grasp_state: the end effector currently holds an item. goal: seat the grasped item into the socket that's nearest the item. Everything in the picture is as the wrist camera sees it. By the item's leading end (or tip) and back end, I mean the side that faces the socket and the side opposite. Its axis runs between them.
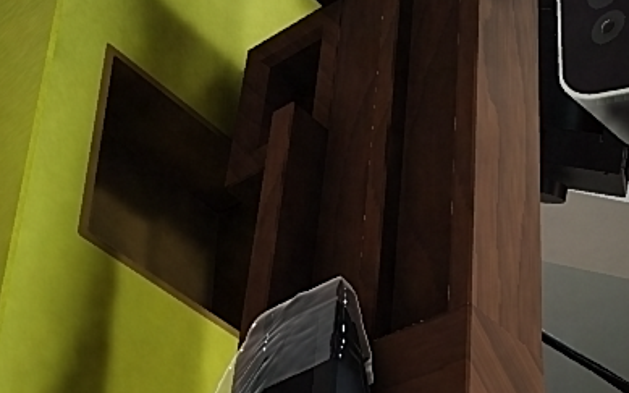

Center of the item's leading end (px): (307, 173)
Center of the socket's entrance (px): (193, 204)
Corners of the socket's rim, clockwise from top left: (113, 54), (278, 183), (271, 352), (87, 231)
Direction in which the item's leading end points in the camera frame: [-0.76, 0.36, 0.55]
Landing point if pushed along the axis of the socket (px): (290, 182)
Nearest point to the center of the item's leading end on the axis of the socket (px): (211, 194)

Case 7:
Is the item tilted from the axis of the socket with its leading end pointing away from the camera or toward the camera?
Away

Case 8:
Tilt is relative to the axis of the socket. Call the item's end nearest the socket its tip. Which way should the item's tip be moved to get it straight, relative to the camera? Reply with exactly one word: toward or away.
toward

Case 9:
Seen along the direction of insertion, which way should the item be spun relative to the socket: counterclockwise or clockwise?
It should be spun counterclockwise.

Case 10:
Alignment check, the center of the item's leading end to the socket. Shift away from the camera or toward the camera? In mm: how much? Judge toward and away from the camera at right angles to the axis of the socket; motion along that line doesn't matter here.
Toward, 26.5 mm

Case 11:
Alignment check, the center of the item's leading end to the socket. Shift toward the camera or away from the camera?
Toward
